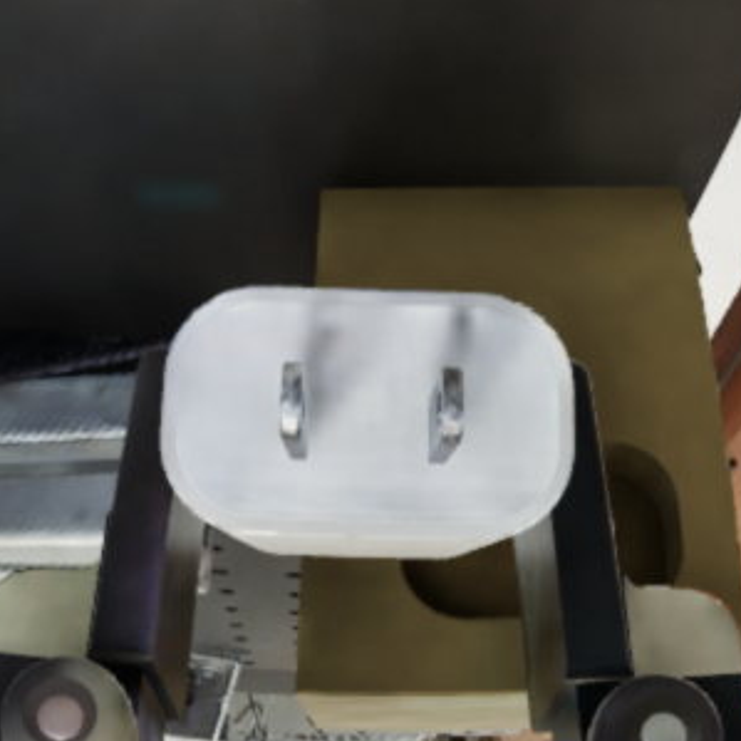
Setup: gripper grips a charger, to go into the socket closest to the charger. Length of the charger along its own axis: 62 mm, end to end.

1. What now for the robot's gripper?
Tilt the charger's tail end 5.5° to the left and 15.6° away from the viewer, pivoting on its leading end. Shift the charger 26.4 mm to the right. Then slide it straight in.

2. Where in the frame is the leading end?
[361, 470]

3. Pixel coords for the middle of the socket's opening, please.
[542, 527]

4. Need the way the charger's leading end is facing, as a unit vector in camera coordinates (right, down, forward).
[-0.03, 0.30, 0.95]

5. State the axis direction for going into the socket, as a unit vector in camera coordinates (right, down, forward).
[0.04, 0.55, 0.83]

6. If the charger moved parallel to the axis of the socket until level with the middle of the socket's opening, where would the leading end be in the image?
[367, 513]
